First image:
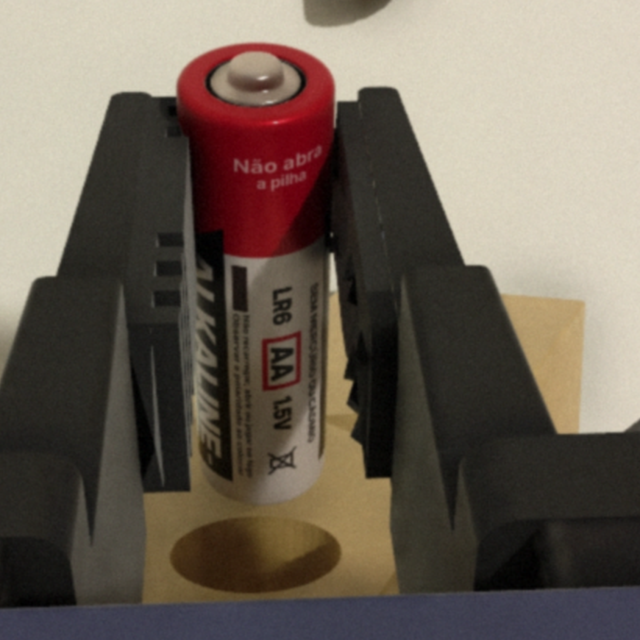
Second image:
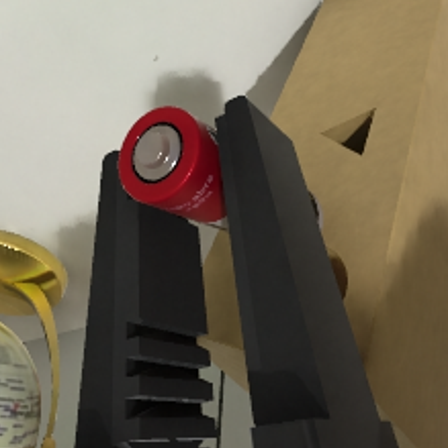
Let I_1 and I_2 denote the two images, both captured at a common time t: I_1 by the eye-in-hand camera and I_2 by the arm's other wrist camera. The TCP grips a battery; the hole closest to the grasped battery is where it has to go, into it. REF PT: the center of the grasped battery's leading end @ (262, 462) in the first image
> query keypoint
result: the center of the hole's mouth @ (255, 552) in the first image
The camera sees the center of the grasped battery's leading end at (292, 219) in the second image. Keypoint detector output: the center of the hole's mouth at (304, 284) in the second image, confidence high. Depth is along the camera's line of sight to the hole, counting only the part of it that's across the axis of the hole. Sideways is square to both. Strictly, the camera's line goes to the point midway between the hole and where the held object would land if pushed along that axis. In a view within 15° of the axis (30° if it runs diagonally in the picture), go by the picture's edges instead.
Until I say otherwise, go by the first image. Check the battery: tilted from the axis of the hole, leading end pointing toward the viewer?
No

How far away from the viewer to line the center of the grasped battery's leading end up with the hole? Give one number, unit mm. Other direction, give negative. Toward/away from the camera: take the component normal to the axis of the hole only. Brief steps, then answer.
The first image: leading end at (262, 462), hole at (255, 552)
The second image: leading end at (292, 219), hole at (304, 284)
Let g be the gap along the axis, d the offset away from the first image's camera, and s the offset to the right in the first image
s ≈ 0.9 mm
In the first image it looks 9.9 mm out along the axis: 0.9 g + 0.44 d = 9.9
In the second image it looks 7.1 mm across the axis (right is positive): 0.54 d + 0.84 s = 7.1
Solving: g = 5.3 mm, d = 11.7 mm
Answer: -11.7
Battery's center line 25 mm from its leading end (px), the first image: (259, 290)
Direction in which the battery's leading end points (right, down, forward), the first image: [-0.01, 0.75, 0.67]
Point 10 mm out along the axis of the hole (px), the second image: (280, 257)
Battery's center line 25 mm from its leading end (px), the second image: (236, 191)
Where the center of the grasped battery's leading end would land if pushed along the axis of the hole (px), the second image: (303, 233)
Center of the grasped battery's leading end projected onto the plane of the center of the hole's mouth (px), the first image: (263, 506)
